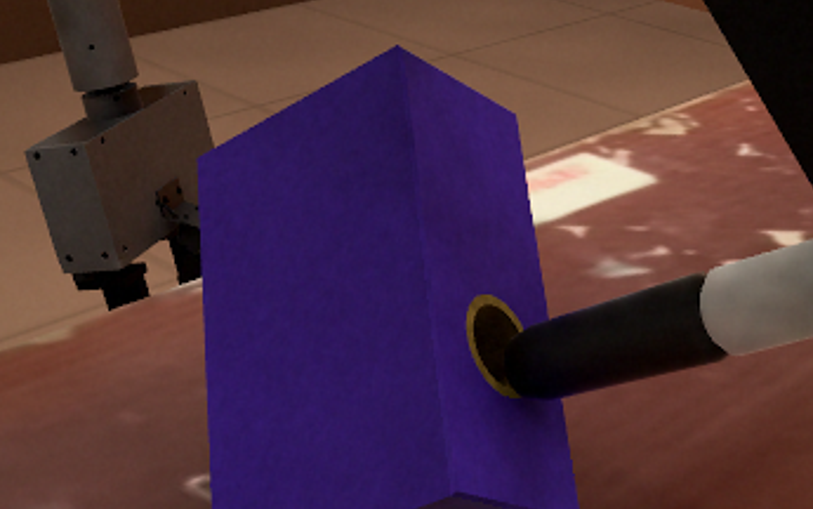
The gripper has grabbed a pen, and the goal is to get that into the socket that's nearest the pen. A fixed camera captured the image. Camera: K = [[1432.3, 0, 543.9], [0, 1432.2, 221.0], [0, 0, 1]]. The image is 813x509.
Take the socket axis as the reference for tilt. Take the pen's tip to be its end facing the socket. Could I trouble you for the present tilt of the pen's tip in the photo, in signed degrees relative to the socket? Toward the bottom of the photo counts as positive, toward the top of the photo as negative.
-5°
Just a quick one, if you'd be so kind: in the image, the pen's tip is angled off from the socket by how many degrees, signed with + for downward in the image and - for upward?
-5°
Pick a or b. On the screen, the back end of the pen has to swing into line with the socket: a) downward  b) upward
b
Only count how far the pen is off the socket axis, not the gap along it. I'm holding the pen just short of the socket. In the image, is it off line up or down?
down
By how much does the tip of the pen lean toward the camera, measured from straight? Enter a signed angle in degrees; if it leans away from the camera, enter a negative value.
-6°
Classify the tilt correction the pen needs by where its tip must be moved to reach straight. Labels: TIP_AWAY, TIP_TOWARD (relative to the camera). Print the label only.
TIP_TOWARD
